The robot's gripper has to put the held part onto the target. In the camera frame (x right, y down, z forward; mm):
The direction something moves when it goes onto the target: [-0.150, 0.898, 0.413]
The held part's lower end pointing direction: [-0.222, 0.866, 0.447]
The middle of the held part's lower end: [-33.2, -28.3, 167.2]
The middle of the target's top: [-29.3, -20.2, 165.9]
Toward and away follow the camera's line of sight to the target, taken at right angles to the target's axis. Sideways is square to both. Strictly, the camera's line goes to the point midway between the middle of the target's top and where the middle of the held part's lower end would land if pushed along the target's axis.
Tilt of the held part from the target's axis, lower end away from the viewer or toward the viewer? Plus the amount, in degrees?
Away, 3°
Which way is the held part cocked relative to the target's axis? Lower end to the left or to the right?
Left
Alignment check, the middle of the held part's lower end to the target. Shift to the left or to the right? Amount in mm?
Right, 4 mm
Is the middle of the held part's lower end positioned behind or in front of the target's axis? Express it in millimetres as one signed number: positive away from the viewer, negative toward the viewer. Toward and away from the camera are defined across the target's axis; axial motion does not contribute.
+5
